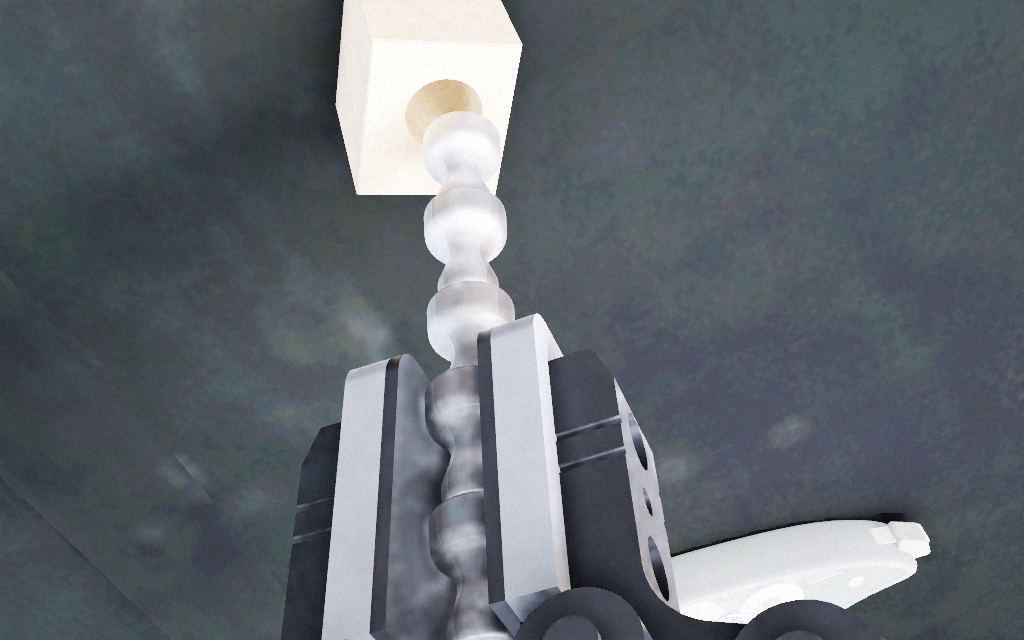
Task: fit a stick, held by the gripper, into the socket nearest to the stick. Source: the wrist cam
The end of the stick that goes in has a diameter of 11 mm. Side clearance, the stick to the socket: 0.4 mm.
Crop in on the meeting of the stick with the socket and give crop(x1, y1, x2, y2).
crop(260, 20, 660, 420)
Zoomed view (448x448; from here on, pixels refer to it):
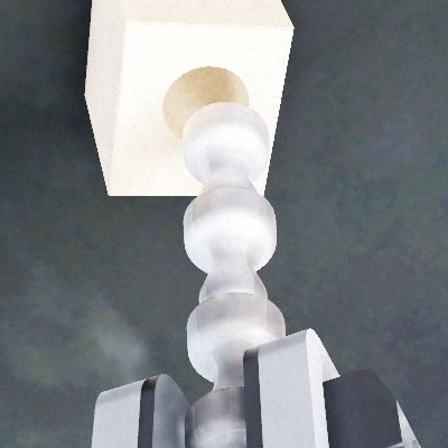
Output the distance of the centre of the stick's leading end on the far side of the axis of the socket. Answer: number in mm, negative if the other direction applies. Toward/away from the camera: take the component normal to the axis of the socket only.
-1.3
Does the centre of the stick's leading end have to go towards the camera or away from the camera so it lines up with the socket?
Away
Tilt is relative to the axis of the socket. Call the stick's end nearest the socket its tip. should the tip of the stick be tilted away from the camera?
yes
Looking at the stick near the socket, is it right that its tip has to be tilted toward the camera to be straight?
No
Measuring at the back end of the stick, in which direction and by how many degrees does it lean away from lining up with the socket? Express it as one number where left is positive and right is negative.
+11°
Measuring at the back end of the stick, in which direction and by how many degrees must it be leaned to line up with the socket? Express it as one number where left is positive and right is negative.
-11°
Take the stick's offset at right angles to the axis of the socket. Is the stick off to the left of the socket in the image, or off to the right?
It's off to the right.
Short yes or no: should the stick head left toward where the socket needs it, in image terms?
Yes
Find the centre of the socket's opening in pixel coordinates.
[206, 105]
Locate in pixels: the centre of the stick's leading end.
[225, 134]
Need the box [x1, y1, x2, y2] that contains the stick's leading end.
[182, 100, 268, 167]
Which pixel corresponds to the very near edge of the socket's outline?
[192, 69]
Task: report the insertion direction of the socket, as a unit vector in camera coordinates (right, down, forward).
[-0.23, -0.64, 0.74]
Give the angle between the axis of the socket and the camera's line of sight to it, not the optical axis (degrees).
33
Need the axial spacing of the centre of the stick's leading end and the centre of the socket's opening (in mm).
9.9
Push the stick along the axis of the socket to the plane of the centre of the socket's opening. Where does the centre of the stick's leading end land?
[211, 94]
